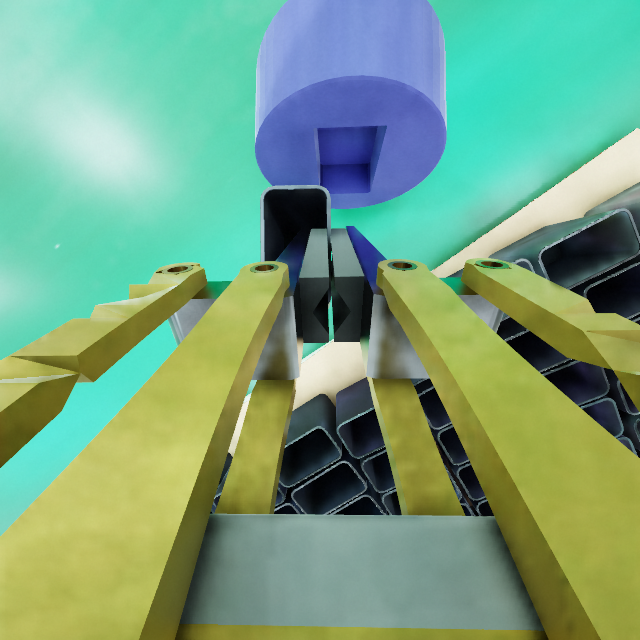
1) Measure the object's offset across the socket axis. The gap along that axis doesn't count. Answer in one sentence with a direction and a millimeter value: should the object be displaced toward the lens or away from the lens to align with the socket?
It should be displaced 4 mm away from the lens.

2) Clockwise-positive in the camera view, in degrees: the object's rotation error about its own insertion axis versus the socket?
2.0°

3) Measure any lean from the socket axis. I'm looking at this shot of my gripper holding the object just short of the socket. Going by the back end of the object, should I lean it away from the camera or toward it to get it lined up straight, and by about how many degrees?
Toward the camera, 1.8°

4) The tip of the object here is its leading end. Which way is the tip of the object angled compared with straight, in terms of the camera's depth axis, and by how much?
Toward the camera, 1.8°

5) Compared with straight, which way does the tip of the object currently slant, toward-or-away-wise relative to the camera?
Toward the camera

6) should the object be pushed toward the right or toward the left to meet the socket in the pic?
toward the right

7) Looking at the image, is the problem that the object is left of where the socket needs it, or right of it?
It's left of it.

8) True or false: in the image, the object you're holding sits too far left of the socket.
True
